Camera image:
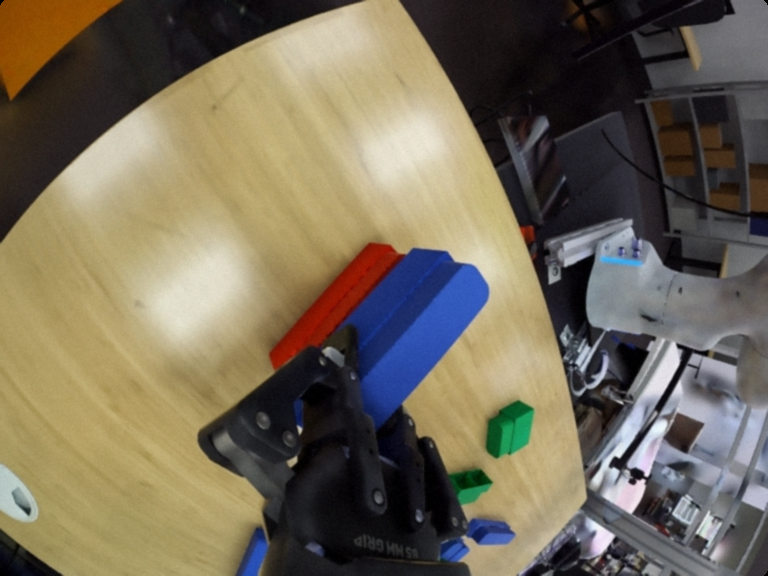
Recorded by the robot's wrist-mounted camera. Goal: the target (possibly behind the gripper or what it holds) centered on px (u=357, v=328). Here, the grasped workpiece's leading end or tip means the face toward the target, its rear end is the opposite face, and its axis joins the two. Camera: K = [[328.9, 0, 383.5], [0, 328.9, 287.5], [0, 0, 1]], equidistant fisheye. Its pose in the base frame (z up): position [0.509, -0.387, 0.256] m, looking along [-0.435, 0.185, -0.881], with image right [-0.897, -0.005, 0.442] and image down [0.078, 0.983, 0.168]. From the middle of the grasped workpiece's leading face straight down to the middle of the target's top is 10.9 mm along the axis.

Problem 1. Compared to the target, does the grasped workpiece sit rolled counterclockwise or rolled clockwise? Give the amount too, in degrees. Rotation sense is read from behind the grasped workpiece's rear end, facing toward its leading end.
Clockwise, 1°
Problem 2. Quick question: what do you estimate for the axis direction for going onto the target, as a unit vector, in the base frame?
[0.00, 0.00, -1.00]
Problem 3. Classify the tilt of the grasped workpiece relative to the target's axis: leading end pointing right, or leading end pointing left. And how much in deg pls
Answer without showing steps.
Right, 1°
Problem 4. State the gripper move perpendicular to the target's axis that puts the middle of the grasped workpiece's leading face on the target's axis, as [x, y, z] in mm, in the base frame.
[-0.1, 0.5, 0.0]
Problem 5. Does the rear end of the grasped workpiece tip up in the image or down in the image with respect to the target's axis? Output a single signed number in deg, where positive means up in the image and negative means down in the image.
+1
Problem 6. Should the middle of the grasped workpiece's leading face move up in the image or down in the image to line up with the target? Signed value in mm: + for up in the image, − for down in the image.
-0.5
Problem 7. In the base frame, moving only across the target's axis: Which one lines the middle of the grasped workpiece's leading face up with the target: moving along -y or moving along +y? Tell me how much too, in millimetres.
+y, 0.5 mm
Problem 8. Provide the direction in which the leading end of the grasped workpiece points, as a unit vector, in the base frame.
[-0.02, 0.02, -1.00]
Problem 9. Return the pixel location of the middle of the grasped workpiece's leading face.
[363, 332]
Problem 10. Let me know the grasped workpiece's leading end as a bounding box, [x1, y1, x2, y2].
[280, 247, 438, 415]
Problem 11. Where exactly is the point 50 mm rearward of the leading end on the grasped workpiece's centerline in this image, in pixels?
[399, 359]
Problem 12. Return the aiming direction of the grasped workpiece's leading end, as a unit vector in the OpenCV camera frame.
[-0.42, -0.15, 0.89]
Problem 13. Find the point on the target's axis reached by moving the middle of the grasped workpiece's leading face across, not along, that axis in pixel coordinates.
[363, 333]
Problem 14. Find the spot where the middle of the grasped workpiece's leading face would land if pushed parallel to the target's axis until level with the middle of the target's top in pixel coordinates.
[357, 328]
